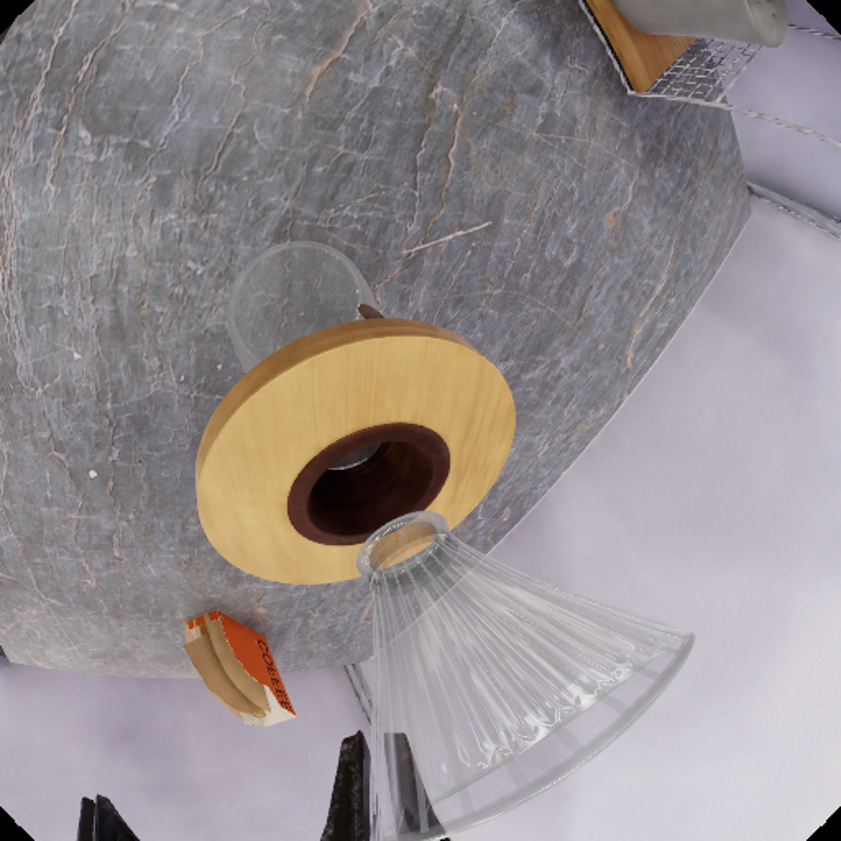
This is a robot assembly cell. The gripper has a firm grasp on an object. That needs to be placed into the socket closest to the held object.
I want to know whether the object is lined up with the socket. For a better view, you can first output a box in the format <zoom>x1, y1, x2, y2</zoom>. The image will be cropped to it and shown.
<zoom>110, 360, 580, 830</zoom>
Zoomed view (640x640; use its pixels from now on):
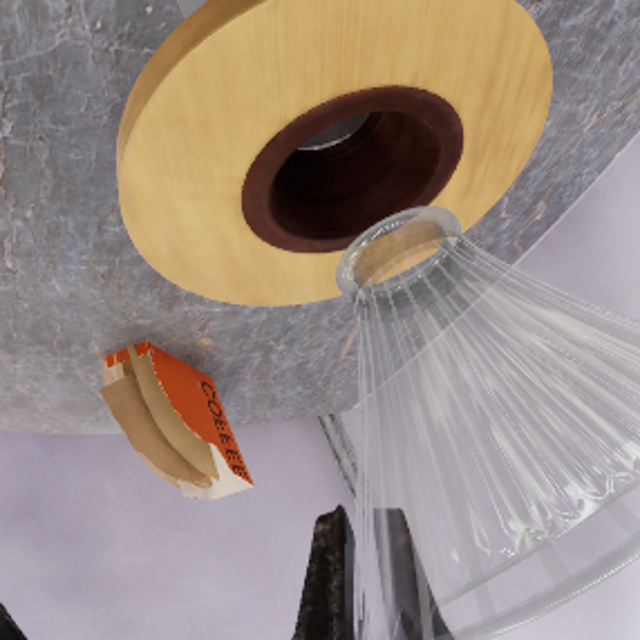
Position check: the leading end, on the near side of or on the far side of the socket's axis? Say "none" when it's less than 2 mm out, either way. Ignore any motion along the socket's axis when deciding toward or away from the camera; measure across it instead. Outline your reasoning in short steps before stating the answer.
Leading end at (397, 252), socket at (359, 181)
Gap along the axis ≈ 20.7 mm
Pushed straight in, it lands at (365, 191)
Its miss has a component of 11.5 px to the far side
Scale that way ≈ 2.23 px/mm
Offset = 11.5 / 2.23 = 5.2 mm
Final answer: far side
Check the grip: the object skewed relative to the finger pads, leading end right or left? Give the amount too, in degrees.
left, 20 degrees
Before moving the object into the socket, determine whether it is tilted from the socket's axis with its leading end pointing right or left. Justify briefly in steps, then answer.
Leading end at (397, 252)
50 mm back along its center line: (510, 426)
If it were straight, that would be at (499, 433)
The difference has a component of 12.8 px right
At about 4.92 px/mm, that's 12.8 / 4.92 = 2.6 mm
Its tail end leans asin(2.6 / 50) = 3° that way, so its leading end points left
Final answer: left
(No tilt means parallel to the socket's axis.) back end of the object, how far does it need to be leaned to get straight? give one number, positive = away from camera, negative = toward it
+2°
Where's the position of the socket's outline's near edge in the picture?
(331, 126)
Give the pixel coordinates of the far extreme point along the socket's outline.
(380, 223)
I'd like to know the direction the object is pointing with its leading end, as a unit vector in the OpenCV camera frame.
[-0.47, -0.55, 0.69]
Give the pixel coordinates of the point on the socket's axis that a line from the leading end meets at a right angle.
(391, 244)
